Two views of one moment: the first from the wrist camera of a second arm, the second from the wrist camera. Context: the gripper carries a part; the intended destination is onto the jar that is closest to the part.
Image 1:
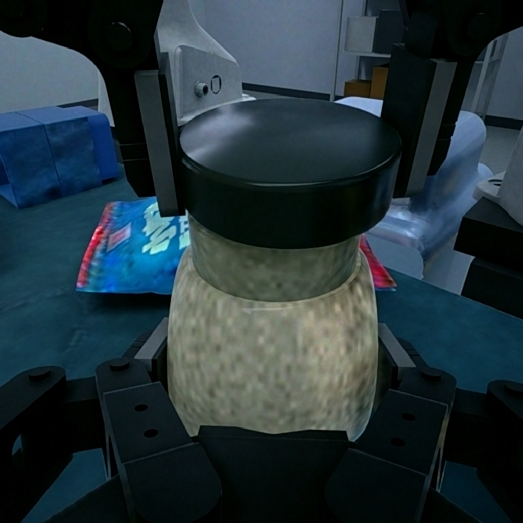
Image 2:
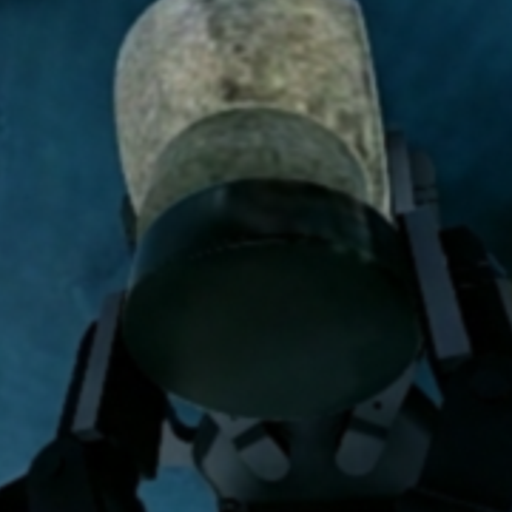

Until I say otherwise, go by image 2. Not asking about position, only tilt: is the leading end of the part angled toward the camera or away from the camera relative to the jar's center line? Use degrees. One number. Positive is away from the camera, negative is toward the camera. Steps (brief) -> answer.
Leading end at x=269, y=279
10 mm back along its center line: x=269, y=314
If it were straight, that would be at x=268, y=310
The difference has a component of 3.8 px away from the camera
At about 3.42 px/mm, that's 3.8 / 3.42 = 1.1 mm
Its tail end leans asin(1.1 / 10) = 6° that way, so its leading end points toward the camera
Answer: -6

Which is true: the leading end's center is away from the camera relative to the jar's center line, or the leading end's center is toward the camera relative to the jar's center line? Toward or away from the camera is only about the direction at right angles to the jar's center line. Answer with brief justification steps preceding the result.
Image 2: leading end at x=269, y=279, jar at x=253, y=247
Image 1: leading end at x=285, y=190, jar at x=274, y=207
Let g be the gap along the axis, d the offset away from image 2's camera, and s the offset to the right in image 2
s ≈ 3.8 mm
In image 2 it looks 6.9 mm out along the axis: 0.63 g + 0.78 d - 0.02 s = 6.9
In image 1 it looks 5.1 mm out along the axis: 0.91 g - 0.41 d - 0.09 s = 5.1
Solving: g = 7.3 mm, d = 3.0 mm
Answer: Away

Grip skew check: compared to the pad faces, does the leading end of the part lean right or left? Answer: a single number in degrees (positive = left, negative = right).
0

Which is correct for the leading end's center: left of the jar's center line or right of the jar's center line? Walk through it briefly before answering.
Leading end at x=269, y=279, jar at x=253, y=247
Gap along the axis ≈ 7.4 mm
Pushed straight on, it lands at x=269, y=257
Its miss has a component of 16.7 px right
Scale that way ≈ 4.36 px/mm
Offset = 16.7 / 4.36 = 3.8 mm
Answer: Right

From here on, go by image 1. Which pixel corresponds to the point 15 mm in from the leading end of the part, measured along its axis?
x=287, y=141

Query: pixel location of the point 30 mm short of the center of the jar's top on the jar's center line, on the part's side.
x=276, y=107

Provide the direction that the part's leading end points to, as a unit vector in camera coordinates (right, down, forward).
[0.01, 0.78, 0.63]

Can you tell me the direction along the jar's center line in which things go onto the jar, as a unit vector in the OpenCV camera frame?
[0.00, 0.84, 0.54]

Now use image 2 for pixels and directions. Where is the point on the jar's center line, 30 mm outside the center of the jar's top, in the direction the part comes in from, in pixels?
x=248, y=345

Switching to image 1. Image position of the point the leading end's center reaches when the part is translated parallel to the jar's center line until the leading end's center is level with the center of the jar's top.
x=284, y=212

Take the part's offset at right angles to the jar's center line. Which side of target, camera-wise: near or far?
Near.

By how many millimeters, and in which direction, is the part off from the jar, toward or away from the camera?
3.6 mm toward the camera

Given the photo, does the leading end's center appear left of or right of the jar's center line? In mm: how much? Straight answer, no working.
Right, 3.1 mm

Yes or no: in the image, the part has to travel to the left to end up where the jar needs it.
Yes
